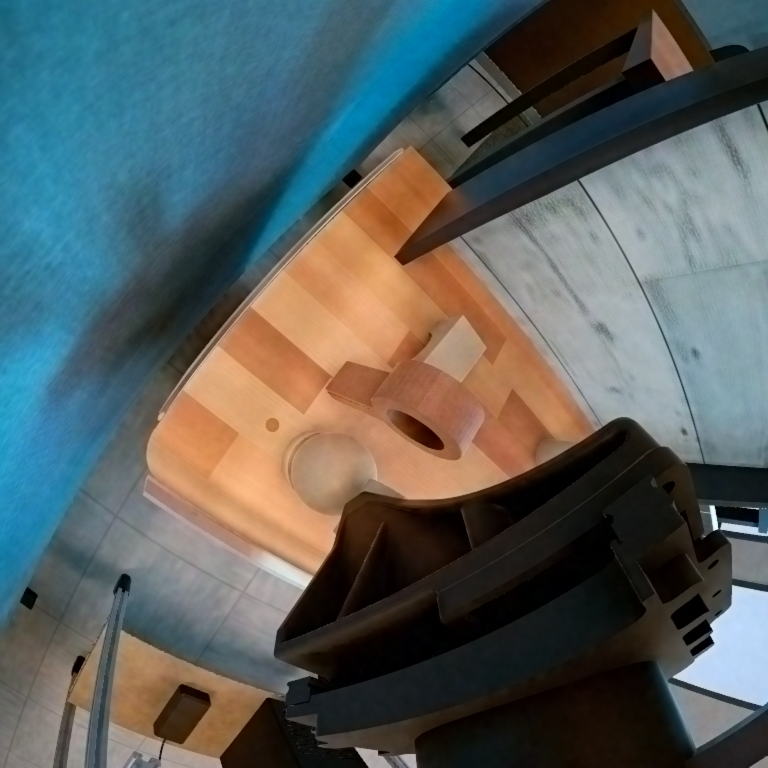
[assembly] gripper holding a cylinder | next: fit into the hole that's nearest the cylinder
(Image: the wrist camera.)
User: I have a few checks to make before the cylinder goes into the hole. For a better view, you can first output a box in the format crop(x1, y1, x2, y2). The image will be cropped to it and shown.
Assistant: crop(330, 380, 520, 570)
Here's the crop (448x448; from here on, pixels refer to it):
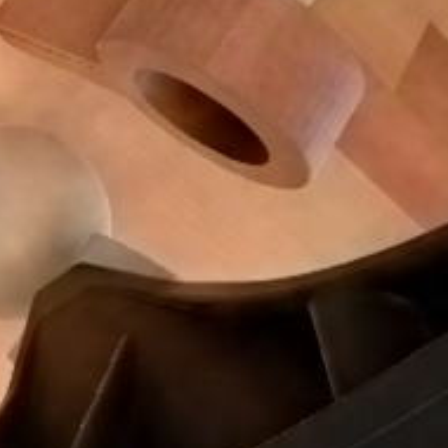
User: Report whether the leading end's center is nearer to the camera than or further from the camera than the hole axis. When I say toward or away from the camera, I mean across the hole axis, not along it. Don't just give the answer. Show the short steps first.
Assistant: Leading end at [157, 275], hole at [200, 119]
Gap along the axis ≈ 32.2 mm
Pushed straight in, it lands at [248, 137]
Its miss has a component of 11.1 px nearer to the camera
Scale that way ≈ 1.42 px/mm
Offset = 11.1 / 1.42 = 7.8 mm
Answer: nearer
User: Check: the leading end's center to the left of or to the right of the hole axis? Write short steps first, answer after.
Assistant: Leading end at [157, 275], hole at [200, 119]
Gap along the axis ≈ 32.2 mm
Pushed straight in, it lands at [248, 137]
Its miss has a component of 50.0 px to the right
Scale that way ≈ 5.02 px/mm
Offset = 50.0 / 5.02 = 10.0 mm
Answer: right
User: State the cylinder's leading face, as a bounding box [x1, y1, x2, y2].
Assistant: [93, 232, 222, 317]
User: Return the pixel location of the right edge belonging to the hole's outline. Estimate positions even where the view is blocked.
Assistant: [267, 162]
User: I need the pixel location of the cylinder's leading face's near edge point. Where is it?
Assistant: [165, 268]
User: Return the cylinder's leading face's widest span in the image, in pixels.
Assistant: 155
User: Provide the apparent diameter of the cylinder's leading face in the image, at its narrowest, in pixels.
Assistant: 20
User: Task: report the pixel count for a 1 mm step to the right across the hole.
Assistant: 4.9
